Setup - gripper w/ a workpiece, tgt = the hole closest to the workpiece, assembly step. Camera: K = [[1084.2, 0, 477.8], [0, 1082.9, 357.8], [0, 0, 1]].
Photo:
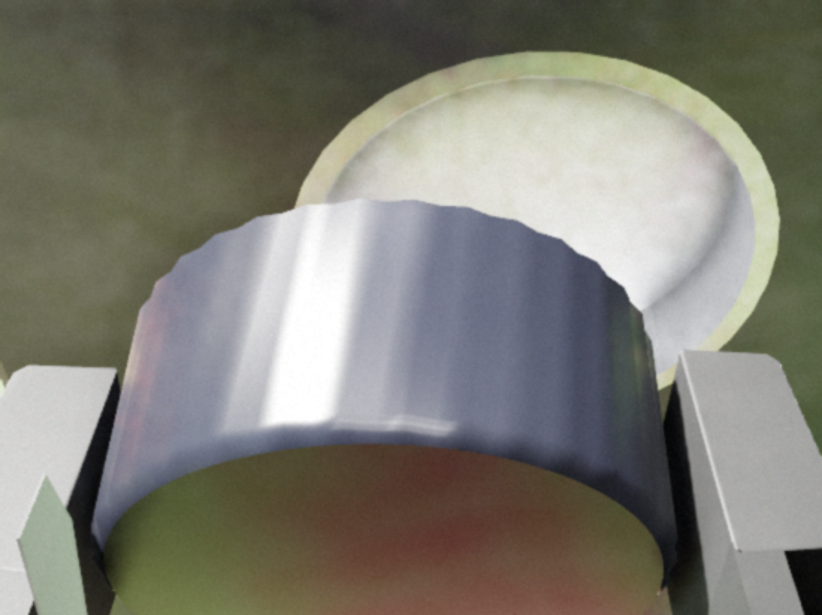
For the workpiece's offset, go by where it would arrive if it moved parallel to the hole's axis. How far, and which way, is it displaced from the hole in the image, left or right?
13 mm left
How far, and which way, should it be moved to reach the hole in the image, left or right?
13 mm right
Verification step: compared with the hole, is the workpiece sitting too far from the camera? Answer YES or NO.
NO
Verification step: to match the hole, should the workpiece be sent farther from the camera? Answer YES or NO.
YES
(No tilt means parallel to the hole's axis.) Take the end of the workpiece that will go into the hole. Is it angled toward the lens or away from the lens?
Toward the lens
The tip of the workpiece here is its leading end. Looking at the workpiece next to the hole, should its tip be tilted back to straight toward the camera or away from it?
Its tip should be tilted back away from the camera.
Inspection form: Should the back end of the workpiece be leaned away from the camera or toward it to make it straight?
The back end should be leaned 7° toward the camera.
